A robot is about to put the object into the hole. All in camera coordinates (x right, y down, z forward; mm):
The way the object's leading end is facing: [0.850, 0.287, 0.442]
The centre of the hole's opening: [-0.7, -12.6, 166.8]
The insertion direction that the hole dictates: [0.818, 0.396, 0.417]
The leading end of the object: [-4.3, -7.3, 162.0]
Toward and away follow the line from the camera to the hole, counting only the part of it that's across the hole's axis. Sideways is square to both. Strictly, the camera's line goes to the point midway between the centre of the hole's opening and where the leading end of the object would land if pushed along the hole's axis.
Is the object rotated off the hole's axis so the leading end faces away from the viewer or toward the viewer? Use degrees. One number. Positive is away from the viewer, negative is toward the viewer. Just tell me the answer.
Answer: 2.1
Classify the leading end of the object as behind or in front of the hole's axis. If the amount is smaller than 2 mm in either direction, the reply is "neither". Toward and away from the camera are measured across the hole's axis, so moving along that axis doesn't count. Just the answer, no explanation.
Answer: in front
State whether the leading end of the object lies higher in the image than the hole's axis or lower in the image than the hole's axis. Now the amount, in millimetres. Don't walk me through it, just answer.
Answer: 6.2 mm lower
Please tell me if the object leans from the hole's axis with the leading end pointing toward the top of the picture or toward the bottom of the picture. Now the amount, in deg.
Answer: 6.3° up
